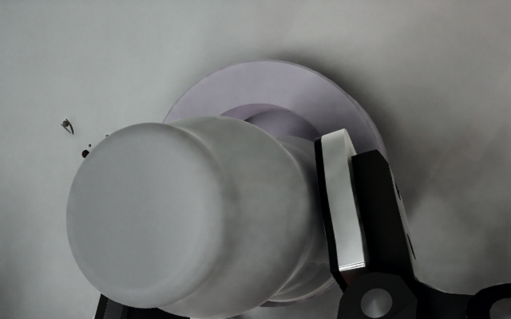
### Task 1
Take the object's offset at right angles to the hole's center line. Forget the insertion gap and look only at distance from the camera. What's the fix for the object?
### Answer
Move it away from the camera.
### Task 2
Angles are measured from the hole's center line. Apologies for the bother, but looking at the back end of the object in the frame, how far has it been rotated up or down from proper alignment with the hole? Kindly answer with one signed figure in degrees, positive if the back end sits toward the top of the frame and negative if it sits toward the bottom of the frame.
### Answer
+7.4°
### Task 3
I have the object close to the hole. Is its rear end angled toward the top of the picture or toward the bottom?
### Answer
Top
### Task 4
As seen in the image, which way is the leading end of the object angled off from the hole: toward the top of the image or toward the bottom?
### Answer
bottom
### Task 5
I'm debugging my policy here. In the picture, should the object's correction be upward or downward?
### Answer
Upward
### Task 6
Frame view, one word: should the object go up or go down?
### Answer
up
